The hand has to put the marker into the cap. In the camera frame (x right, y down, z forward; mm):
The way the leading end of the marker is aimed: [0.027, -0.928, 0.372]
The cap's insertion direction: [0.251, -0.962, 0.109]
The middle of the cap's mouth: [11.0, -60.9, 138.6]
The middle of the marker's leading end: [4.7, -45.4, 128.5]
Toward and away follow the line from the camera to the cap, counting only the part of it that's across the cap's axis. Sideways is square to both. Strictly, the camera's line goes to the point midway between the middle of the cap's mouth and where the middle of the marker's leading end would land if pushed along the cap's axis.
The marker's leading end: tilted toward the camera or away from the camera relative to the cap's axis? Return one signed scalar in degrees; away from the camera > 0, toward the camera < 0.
+17
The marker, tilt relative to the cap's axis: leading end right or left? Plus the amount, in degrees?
left, 11°
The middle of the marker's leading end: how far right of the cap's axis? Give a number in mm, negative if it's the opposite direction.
-2
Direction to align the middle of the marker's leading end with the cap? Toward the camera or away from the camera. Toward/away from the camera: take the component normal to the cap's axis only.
away
